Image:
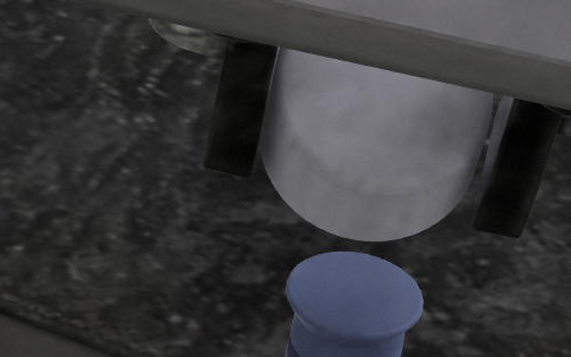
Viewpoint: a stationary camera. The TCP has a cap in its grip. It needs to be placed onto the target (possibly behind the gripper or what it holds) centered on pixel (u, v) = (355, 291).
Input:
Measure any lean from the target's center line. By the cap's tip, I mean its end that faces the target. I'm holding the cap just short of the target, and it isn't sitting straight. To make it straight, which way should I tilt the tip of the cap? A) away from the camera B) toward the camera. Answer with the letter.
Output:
B
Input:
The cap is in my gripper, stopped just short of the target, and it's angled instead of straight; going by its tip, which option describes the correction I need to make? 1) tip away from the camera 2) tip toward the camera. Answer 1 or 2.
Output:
2
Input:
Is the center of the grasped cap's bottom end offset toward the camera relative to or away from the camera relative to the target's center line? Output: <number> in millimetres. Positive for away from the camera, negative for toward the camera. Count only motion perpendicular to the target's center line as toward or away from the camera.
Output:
0.0
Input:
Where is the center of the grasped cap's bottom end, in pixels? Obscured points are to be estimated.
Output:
[368, 139]
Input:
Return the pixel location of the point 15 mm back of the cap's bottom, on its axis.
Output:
[381, 96]
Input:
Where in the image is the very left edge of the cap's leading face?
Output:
[260, 117]
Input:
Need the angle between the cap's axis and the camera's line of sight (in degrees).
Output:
25°
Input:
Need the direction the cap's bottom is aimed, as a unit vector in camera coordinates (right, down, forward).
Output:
[-0.14, 0.35, 0.93]
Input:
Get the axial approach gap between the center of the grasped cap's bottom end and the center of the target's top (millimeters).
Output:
27.3 mm
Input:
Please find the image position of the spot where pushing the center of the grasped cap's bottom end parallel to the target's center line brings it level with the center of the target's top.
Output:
[341, 289]
